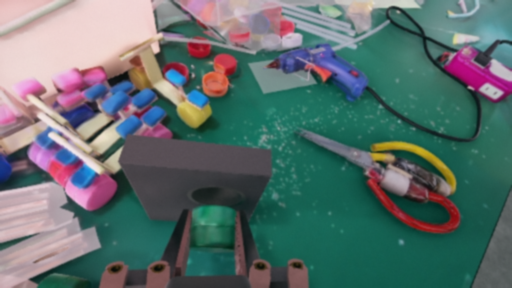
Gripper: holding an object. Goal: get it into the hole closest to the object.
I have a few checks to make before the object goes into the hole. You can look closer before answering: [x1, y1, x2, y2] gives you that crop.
[160, 160, 280, 280]
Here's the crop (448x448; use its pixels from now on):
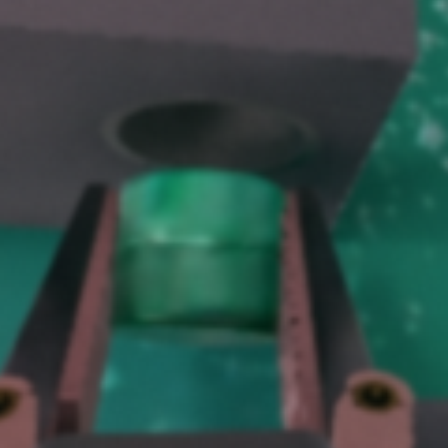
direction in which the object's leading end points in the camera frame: [0.02, -0.87, 0.49]
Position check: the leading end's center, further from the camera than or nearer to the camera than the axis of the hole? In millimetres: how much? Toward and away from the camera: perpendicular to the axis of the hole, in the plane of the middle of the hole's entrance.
0 mm
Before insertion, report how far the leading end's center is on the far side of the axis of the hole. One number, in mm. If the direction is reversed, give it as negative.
0
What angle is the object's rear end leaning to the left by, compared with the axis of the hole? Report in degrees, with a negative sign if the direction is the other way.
0
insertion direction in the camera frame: [0.02, -0.83, 0.55]
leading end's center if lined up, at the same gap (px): (207, 189)
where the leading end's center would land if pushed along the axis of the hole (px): (210, 139)
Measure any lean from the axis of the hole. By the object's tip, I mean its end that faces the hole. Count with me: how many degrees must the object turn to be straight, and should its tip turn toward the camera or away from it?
4 degrees, away from the camera.
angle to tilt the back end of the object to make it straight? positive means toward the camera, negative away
+4°
